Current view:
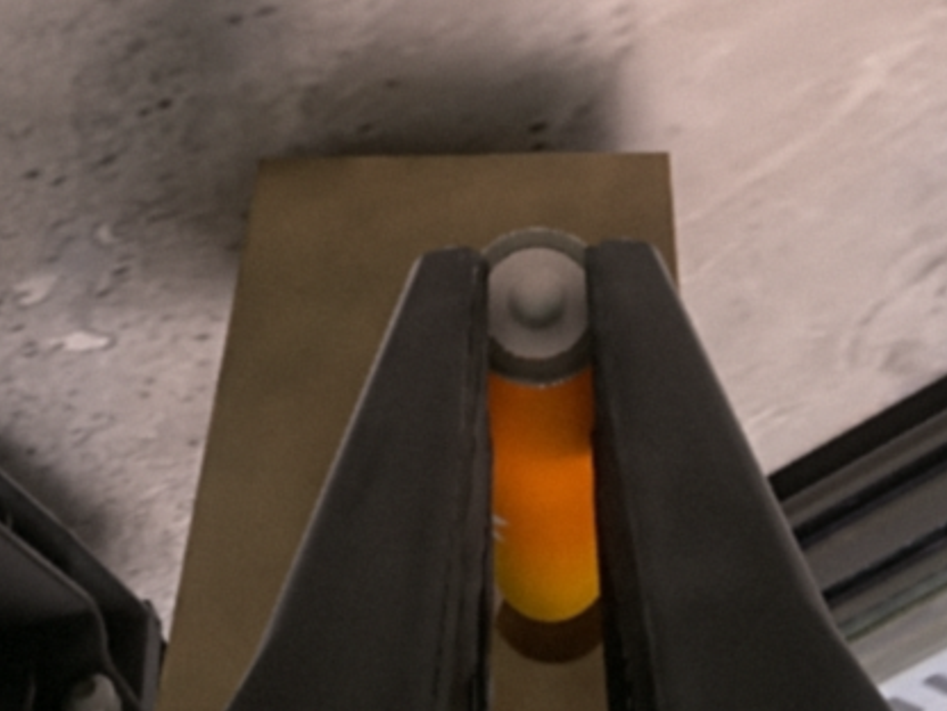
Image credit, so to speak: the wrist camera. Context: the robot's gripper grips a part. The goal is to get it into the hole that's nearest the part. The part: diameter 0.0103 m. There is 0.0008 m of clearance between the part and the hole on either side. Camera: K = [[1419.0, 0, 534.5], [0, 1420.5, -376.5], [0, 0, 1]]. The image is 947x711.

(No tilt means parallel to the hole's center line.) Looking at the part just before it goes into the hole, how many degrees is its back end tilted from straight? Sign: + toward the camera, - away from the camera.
+3°
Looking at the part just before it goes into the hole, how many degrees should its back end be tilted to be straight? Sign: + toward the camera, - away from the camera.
-3°
